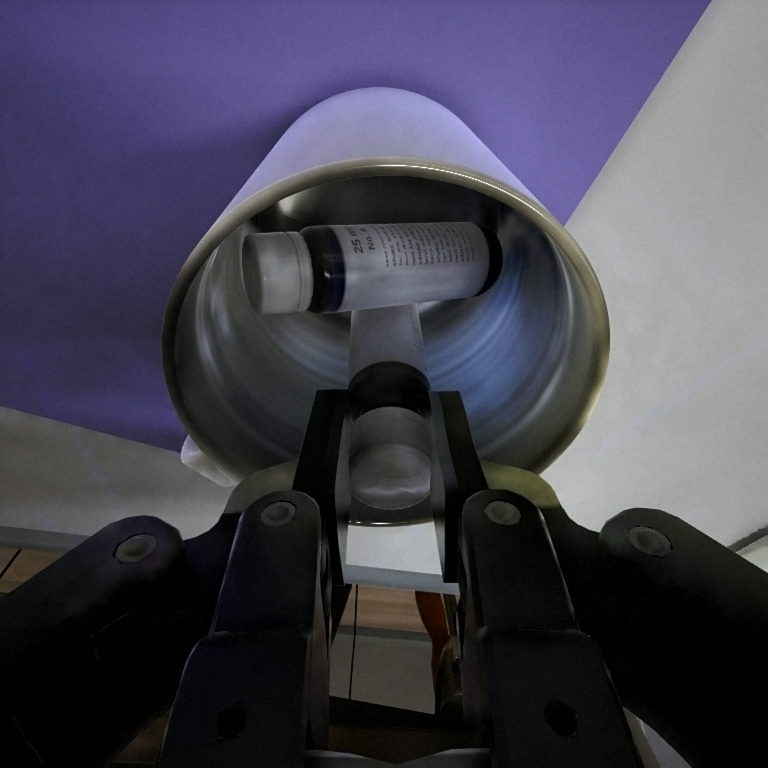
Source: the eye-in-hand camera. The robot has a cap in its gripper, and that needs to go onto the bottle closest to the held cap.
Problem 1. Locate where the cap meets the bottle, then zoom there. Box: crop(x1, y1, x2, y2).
crop(320, 380, 460, 520)
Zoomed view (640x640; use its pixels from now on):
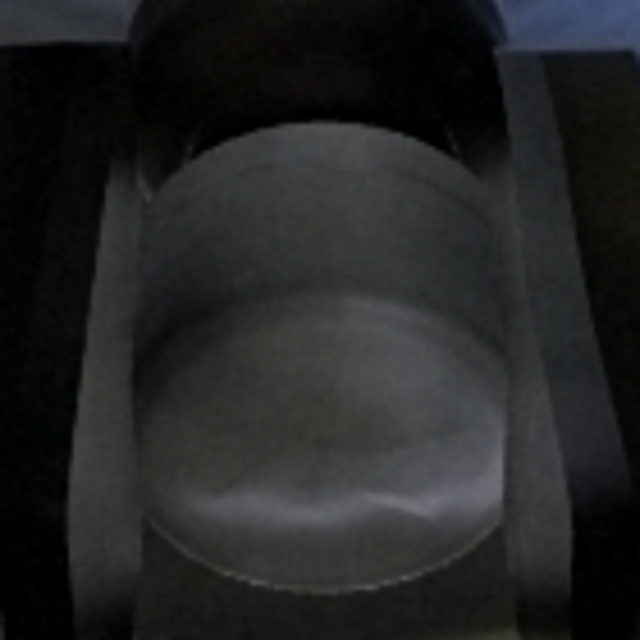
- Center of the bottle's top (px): (323, 227)
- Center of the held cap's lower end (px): (322, 275)
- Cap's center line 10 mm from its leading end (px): (324, 405)
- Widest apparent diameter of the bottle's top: 281 px
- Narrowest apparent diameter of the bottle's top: 209 px
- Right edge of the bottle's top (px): (465, 220)
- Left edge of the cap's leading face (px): (126, 282)
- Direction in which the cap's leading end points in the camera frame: [0.00, -0.56, 0.83]
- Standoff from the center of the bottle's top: 5.5 mm
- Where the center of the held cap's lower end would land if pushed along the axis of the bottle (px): (318, 207)
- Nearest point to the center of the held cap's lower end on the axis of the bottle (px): (327, 295)
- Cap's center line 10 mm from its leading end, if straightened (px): (329, 412)

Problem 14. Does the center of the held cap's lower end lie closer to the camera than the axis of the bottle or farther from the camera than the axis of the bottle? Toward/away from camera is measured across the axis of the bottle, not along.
Closer

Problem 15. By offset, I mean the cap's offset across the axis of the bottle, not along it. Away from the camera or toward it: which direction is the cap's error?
Toward the camera.

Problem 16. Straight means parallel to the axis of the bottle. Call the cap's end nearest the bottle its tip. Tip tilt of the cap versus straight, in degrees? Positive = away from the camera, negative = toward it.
+3°

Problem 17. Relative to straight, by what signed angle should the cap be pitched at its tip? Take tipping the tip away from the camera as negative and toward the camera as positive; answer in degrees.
+3°
